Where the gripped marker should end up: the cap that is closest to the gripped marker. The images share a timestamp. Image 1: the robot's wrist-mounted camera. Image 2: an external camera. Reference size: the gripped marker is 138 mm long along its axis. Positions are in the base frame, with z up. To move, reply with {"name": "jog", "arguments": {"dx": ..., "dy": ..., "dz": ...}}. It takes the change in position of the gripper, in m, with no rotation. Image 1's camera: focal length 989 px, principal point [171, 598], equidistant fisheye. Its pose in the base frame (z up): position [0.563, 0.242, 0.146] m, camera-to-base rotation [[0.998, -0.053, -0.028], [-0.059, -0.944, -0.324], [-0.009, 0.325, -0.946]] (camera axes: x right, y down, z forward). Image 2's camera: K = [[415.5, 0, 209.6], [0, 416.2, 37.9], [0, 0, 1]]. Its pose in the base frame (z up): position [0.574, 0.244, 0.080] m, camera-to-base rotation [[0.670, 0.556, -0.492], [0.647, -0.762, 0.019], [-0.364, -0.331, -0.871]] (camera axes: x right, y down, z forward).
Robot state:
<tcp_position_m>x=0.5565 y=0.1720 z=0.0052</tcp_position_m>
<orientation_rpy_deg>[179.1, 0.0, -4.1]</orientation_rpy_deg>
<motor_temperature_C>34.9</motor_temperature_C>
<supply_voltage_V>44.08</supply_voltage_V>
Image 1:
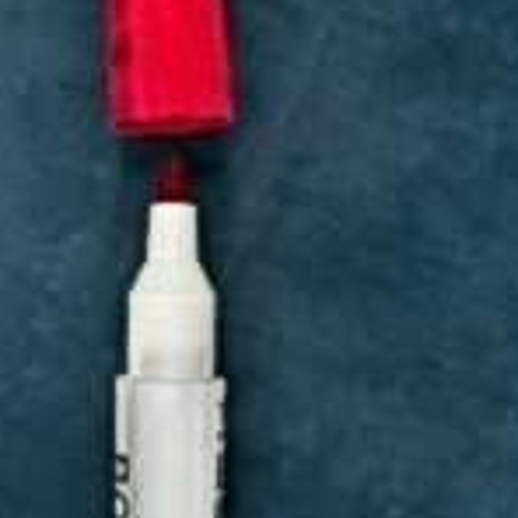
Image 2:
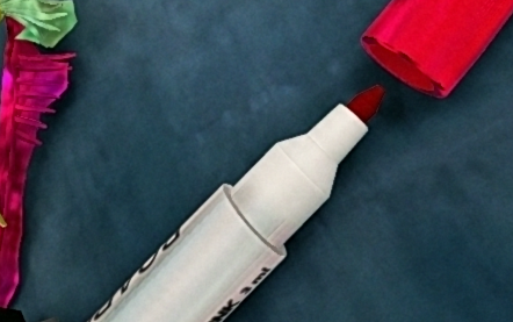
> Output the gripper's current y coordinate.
0.1720
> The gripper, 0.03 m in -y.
{"name": "jog", "arguments": {"dx": 0.0000, "dy": -0.0300, "dz": 0.0000}}
